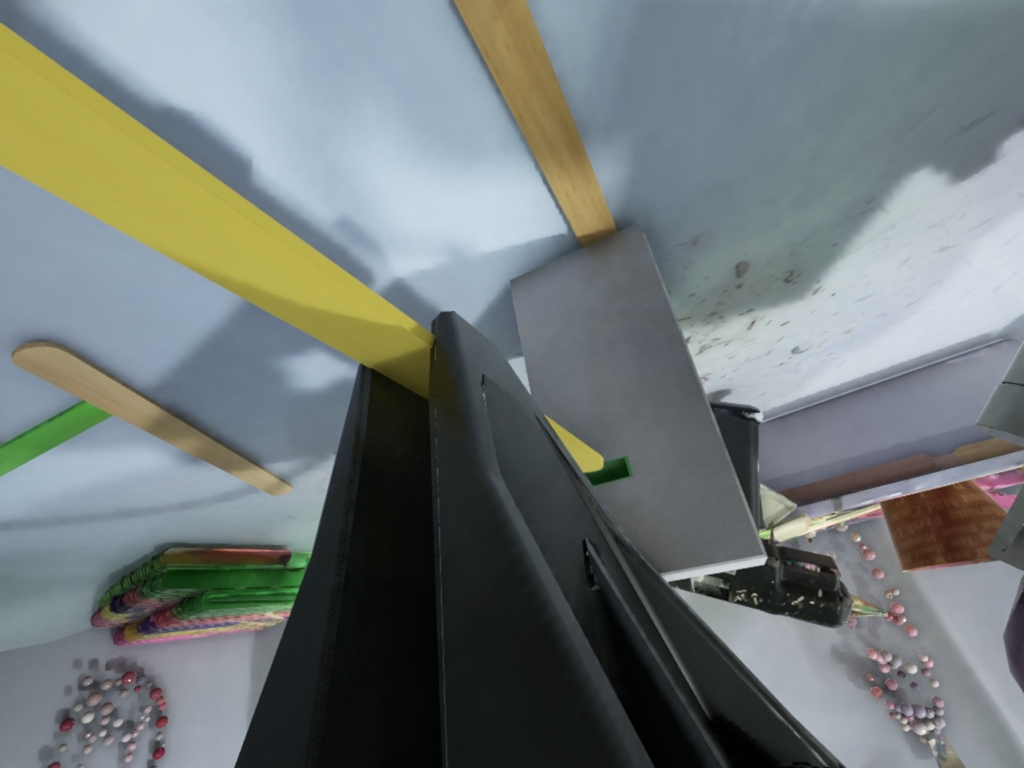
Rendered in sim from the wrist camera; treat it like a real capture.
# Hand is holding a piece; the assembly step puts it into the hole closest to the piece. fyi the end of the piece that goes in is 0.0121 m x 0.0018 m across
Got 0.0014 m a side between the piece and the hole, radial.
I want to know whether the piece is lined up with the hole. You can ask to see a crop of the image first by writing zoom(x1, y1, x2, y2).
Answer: zoom(540, 400, 660, 520)
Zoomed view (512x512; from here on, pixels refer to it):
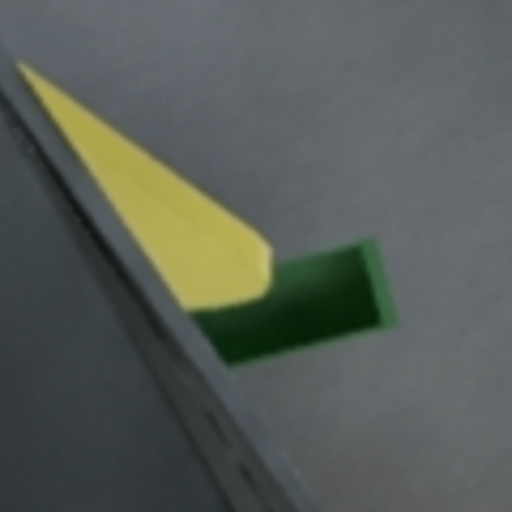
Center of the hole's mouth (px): (243, 319)
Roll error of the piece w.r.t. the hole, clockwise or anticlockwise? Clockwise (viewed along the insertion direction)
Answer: Clockwise
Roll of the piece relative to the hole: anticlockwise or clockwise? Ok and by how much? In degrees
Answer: Clockwise, 12.3°
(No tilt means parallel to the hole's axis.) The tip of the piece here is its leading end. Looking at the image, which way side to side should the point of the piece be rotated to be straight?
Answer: Left
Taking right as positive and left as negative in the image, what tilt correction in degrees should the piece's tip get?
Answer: -9.6°
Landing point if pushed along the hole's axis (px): (241, 318)
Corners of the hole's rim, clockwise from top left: (111, 313), (361, 244), (383, 325), (127, 392)
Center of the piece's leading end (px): (200, 290)
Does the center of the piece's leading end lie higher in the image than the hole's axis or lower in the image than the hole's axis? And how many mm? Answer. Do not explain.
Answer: Higher, 0.1 mm
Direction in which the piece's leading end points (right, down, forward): [0.58, 0.42, 0.70]
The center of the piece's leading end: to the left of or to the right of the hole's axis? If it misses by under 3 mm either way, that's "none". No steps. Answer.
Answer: none
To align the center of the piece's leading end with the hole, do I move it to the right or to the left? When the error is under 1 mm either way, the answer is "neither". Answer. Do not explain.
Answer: neither
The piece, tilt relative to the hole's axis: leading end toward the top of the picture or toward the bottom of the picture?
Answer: Down
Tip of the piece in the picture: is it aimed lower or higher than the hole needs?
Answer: lower
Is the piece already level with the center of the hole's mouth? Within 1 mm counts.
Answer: No
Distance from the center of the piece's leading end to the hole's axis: 0.1 mm
